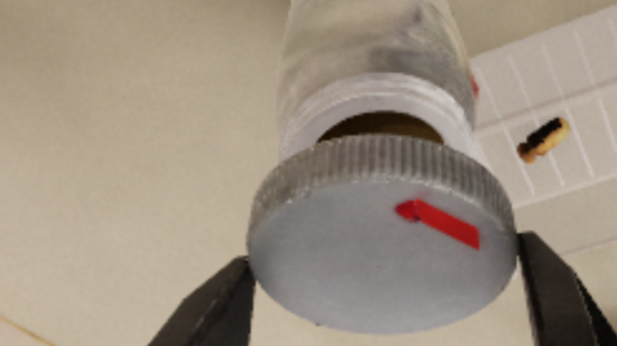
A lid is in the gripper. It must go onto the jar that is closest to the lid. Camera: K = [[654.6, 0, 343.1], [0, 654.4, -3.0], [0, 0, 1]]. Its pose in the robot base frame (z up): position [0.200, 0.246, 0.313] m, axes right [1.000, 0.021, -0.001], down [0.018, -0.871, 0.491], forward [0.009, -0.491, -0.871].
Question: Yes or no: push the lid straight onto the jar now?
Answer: No. Tilt the lid's rear end 3° right and 5° towards the camera, pivoting on its leading end. Move the lid 5.5 mm away from the camera. Then push it straight on.
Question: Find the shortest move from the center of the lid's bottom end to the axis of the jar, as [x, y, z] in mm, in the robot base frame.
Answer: [0.6, -5.5, 0.0]
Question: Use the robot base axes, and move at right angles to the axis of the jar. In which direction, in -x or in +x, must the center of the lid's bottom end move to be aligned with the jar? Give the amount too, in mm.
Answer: +x, 0.6 mm
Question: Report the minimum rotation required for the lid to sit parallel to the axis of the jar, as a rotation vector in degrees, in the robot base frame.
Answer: [-6, 2, 0]
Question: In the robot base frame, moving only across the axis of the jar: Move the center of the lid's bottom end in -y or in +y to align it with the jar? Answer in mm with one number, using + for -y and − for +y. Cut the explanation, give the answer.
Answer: 5.5
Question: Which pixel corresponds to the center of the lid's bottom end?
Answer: [380, 223]
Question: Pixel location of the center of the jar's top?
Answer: [377, 171]
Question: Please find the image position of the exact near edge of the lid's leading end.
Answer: [374, 132]
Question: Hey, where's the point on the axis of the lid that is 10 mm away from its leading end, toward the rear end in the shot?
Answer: [380, 270]
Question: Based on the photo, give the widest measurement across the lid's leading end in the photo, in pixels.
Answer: 262 px
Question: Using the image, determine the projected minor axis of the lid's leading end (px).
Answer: 163 px
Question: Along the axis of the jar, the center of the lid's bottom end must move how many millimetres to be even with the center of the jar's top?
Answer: 19.8 mm
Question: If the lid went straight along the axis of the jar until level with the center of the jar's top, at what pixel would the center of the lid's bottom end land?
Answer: [376, 153]
